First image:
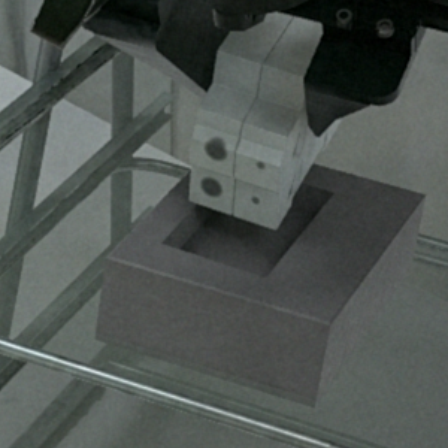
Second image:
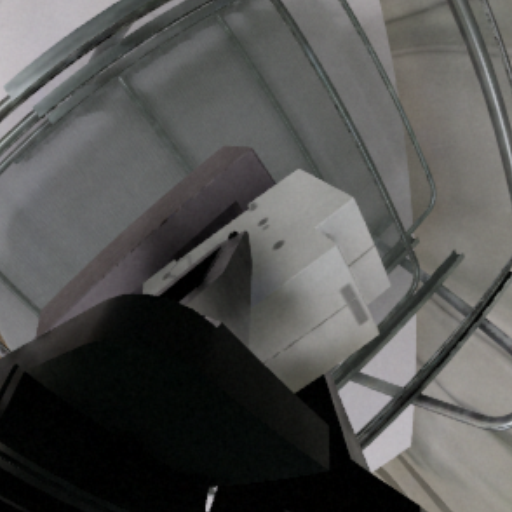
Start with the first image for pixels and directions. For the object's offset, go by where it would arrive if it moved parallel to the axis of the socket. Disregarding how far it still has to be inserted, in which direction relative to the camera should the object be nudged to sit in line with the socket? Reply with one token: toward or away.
toward
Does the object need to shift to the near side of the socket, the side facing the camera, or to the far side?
near
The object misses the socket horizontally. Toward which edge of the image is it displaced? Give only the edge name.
right
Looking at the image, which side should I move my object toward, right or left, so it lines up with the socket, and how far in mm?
Left, 2.4 mm
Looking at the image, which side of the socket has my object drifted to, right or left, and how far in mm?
Right, 2.4 mm
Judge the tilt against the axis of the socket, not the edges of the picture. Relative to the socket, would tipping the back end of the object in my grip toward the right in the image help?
Yes
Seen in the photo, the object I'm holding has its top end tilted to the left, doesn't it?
Yes
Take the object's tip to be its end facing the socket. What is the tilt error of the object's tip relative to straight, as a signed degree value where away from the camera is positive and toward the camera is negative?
+14°
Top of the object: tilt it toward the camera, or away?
Away
